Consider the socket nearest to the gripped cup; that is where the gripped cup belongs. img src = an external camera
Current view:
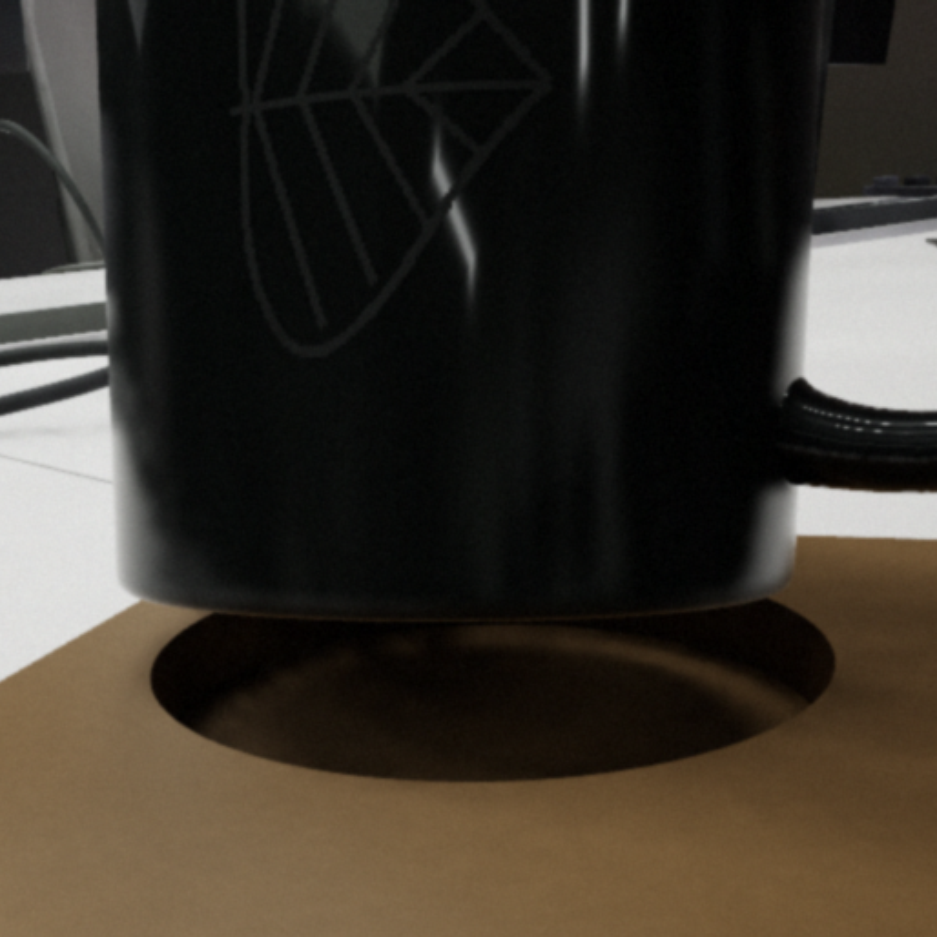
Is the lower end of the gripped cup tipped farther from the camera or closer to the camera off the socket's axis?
Closer

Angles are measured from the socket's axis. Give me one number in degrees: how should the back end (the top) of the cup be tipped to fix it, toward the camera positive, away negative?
+11°
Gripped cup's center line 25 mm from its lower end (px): (446, 379)
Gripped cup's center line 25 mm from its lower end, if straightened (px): (439, 381)
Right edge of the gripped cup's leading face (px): (783, 583)
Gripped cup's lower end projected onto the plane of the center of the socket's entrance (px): (447, 645)
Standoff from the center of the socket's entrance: 8.0 mm
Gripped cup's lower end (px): (445, 584)
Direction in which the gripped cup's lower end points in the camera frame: [0.01, 0.98, 0.18]
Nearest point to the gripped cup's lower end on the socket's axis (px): (478, 585)
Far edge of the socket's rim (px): (474, 560)

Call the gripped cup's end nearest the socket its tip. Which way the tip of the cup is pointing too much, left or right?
It points too much to the left.

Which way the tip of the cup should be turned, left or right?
It should be turned to the right.
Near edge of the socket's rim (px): (488, 782)
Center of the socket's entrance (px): (480, 646)

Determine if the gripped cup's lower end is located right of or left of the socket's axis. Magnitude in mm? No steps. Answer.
4.1 mm left
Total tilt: 11°
